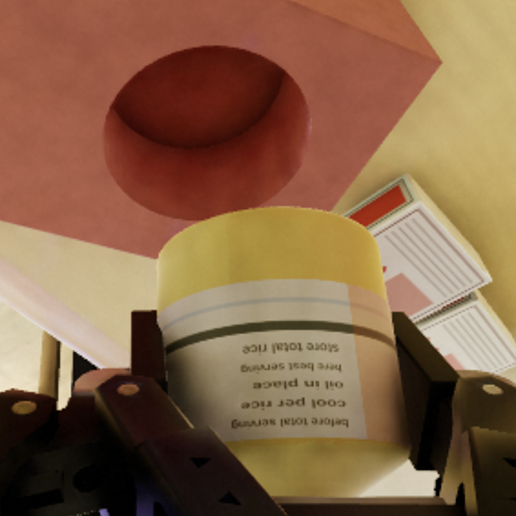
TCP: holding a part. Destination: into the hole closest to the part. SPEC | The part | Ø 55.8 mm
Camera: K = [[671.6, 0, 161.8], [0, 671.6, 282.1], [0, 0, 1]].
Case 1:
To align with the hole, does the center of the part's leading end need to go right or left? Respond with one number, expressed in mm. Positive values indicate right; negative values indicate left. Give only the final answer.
-8.9
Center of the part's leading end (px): (264, 252)
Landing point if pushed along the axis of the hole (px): (244, 167)
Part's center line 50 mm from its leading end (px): (280, 454)
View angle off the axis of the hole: 35.5°
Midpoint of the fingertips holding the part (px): (264, 342)
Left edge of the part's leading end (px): (162, 262)

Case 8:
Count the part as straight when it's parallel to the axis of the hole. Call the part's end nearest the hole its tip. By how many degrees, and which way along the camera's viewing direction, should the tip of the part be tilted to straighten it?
19.5° away from the camera

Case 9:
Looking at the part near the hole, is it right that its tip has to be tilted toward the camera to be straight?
No
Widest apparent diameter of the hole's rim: 210 px
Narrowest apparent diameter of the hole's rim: 173 px
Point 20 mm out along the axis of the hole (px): (215, 188)
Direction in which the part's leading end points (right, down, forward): [-0.01, -0.92, 0.39]

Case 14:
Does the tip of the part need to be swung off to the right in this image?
No.

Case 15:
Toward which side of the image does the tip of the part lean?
Right

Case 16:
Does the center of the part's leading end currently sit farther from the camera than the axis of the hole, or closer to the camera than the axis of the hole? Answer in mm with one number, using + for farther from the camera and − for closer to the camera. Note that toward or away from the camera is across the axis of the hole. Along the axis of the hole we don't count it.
11.3

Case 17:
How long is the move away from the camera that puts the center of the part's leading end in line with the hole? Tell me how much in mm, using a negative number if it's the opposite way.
-11.3
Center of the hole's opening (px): (207, 143)
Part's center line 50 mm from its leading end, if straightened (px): (305, 424)
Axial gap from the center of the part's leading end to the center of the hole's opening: 35.5 mm
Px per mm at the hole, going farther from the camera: 3.0
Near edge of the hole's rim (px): (185, 48)
